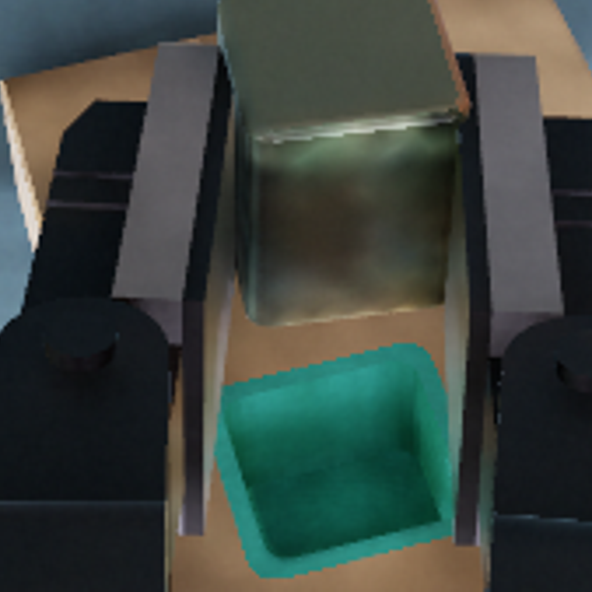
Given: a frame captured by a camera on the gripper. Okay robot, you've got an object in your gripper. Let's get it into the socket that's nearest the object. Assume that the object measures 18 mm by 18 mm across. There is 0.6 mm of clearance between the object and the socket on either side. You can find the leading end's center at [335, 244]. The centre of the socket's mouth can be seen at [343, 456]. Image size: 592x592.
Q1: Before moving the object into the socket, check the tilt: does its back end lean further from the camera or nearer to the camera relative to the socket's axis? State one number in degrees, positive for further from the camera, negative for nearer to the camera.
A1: 1
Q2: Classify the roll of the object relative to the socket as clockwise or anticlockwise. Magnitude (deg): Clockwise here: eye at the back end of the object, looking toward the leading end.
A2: 5° clockwise
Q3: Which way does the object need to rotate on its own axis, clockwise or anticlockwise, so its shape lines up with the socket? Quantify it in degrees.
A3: 5° anticlockwise
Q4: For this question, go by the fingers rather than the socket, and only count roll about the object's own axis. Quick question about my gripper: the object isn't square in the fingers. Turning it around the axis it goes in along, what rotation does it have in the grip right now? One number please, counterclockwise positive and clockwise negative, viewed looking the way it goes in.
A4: 12°
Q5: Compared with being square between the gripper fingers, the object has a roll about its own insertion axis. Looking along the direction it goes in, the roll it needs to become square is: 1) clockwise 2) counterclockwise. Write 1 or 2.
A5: 1
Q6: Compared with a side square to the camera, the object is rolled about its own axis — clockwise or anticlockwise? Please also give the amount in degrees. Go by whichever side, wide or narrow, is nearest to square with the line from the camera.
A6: 12° anticlockwise
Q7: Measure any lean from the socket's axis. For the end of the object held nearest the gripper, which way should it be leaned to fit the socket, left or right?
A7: left
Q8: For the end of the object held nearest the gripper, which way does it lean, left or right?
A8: right
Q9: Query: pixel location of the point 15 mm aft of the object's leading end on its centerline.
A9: [339, 117]
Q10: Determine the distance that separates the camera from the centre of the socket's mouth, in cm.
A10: 24.6 cm
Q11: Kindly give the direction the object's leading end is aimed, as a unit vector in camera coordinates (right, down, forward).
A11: [-0.01, 0.76, 0.65]
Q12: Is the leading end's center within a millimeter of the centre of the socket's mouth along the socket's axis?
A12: No
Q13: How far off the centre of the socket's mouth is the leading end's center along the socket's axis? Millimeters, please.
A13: 28.5 mm
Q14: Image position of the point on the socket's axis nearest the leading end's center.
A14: [331, 248]
